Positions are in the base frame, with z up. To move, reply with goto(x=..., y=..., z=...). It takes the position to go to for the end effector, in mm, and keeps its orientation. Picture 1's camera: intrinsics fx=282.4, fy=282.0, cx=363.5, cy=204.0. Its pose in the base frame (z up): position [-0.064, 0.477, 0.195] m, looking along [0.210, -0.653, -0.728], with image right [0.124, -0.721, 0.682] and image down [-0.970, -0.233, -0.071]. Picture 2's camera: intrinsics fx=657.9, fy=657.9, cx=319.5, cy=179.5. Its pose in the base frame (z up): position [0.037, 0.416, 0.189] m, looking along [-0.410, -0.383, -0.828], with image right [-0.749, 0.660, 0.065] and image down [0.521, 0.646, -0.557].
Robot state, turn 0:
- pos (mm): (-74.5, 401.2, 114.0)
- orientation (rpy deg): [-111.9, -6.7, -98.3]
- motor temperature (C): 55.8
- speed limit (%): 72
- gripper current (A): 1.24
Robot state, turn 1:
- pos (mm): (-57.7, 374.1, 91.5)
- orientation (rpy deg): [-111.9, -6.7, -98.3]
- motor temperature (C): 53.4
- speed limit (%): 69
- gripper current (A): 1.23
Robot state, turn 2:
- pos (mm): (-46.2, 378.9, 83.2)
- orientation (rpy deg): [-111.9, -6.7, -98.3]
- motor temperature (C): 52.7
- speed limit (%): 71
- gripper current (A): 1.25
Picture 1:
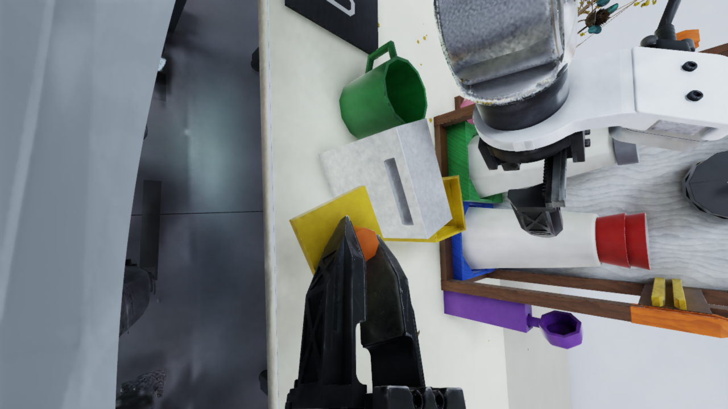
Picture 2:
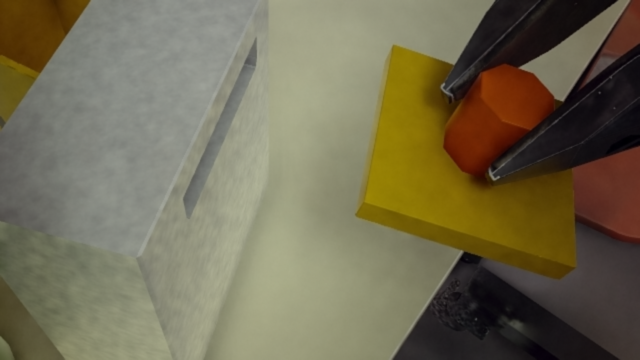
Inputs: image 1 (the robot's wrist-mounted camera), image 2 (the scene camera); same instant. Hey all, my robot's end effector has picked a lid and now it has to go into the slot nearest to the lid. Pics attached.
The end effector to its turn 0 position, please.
goto(x=-74.5, y=401.2, z=114.0)

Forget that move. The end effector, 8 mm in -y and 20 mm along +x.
goto(x=-26.2, y=370.9, z=83.2)
